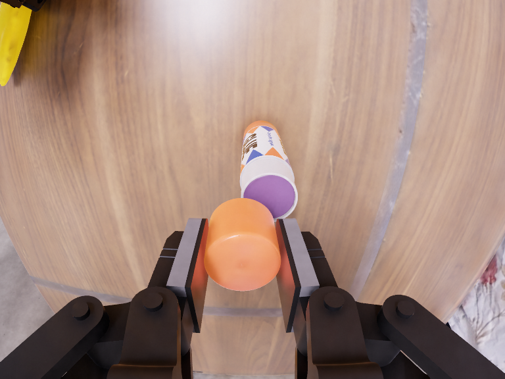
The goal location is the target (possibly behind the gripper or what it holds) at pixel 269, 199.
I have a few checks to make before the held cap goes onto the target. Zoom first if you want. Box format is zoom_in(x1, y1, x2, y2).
zoom_in(150, 140, 350, 340)
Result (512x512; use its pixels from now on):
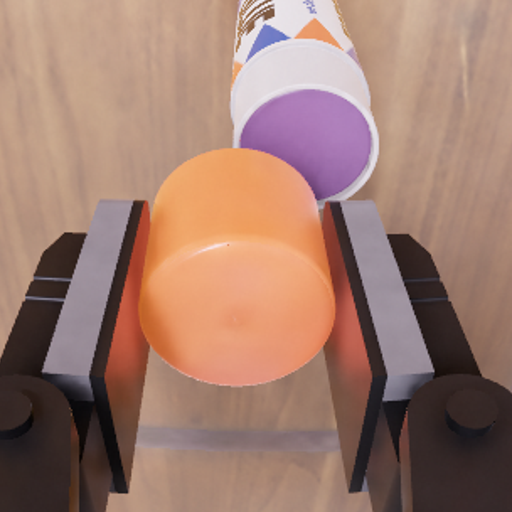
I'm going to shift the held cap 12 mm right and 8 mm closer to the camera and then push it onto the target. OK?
No. Swing the held cap's back end 2.3 degrees left and 4.0 degrees farther from the camera, pivoting on its leading end. Then make that move, and push it straight on.
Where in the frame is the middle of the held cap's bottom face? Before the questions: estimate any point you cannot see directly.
(235, 222)
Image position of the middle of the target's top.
(306, 151)
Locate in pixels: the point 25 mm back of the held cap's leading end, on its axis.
(237, 323)
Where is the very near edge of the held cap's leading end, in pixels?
(230, 147)
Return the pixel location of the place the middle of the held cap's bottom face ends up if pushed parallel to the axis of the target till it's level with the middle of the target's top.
(236, 192)
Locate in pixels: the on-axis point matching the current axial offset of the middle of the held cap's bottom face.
(310, 180)
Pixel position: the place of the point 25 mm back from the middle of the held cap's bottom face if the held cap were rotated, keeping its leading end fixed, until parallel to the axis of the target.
(230, 332)
